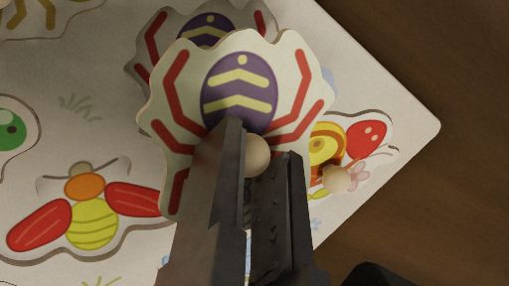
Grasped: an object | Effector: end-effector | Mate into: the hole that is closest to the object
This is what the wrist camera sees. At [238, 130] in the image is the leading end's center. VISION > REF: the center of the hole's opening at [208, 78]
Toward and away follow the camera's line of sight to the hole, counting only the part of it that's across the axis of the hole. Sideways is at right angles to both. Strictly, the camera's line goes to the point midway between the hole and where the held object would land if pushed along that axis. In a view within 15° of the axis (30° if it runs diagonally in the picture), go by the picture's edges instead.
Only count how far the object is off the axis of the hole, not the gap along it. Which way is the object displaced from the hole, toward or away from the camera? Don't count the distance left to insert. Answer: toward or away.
toward
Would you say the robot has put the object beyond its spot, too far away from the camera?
No
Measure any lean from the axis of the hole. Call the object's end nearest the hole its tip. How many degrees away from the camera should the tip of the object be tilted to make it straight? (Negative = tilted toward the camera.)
-18.4°
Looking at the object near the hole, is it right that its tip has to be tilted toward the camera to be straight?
Yes
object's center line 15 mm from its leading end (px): [255, 145]
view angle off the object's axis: 23.9°
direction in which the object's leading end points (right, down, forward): [-0.33, -0.29, 0.90]
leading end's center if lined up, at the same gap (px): [249, 150]
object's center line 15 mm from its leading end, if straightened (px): [256, 161]
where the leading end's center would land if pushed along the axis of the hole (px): [198, 59]
